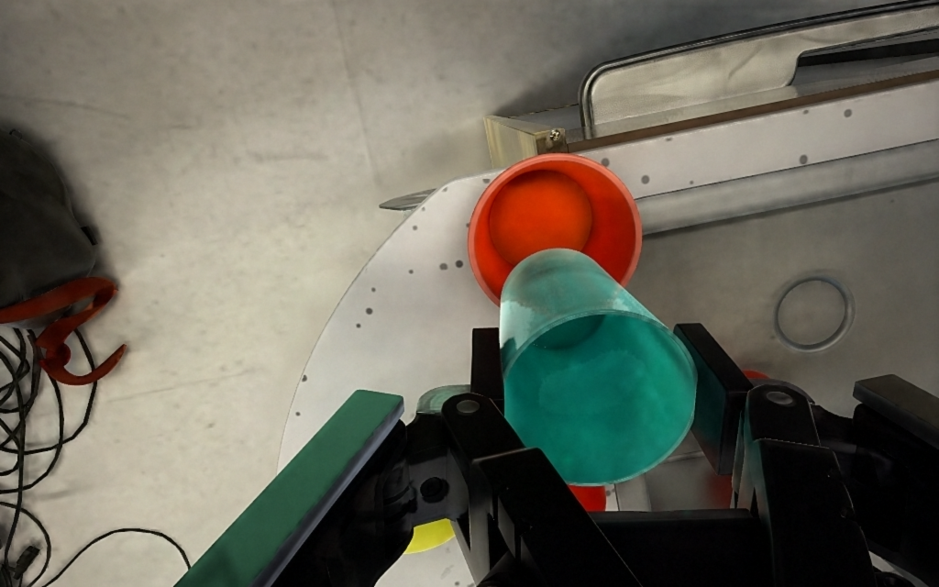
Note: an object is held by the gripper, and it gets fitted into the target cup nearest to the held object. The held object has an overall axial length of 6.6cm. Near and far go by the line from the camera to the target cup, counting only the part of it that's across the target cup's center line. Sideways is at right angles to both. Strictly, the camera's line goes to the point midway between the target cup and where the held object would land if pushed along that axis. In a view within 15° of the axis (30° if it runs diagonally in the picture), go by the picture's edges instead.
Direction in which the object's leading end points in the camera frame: [-0.03, -0.37, 0.93]
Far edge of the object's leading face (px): (580,342)
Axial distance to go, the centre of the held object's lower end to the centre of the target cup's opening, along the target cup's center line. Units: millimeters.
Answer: Hard to tell when looking along the axis: about 0 to 11 mm. A side view would help.
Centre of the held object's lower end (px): (555,299)
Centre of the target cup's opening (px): (555,242)
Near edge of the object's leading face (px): (528,254)
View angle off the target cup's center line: 15°
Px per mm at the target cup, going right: 3.0
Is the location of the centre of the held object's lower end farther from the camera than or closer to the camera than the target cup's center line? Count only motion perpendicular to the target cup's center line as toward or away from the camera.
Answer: Farther
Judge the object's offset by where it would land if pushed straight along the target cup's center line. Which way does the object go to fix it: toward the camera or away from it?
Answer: Toward the camera, 16 mm.
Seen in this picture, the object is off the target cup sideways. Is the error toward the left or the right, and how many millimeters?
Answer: Toward the left, 10 mm
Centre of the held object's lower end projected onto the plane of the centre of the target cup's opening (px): (553,295)
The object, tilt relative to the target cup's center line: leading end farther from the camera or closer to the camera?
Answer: Closer
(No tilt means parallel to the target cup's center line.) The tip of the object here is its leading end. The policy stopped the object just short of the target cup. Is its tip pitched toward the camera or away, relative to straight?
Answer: Its tip is pitched toward the camera.
